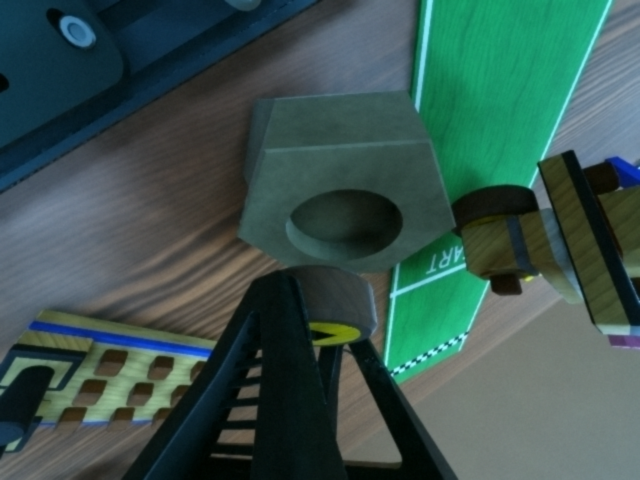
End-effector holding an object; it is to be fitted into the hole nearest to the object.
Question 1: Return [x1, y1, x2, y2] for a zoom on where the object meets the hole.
[180, 100, 460, 380]
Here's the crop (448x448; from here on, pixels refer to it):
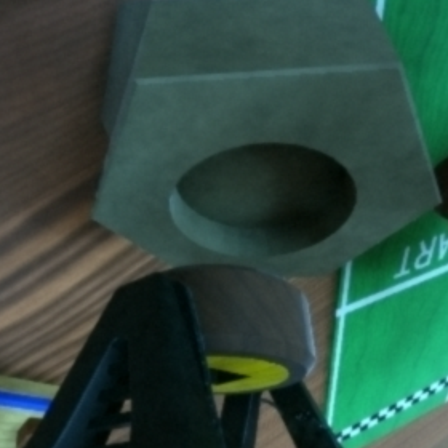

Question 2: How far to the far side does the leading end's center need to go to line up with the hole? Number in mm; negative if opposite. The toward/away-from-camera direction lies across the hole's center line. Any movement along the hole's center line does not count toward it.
-14.1

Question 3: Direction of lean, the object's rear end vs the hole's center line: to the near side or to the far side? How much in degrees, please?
0°

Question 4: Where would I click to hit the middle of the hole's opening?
[261, 211]

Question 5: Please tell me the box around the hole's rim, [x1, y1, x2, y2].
[170, 143, 356, 256]

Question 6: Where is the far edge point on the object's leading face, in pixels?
[219, 331]

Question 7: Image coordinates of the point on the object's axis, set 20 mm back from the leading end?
[214, 376]

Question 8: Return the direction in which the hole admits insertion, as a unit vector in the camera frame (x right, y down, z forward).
[0.00, -0.82, 0.57]

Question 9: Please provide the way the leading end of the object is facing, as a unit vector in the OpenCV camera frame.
[-0.01, -0.82, 0.58]

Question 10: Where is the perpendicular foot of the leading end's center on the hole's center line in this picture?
[267, 279]

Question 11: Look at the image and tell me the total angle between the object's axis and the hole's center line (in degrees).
0°
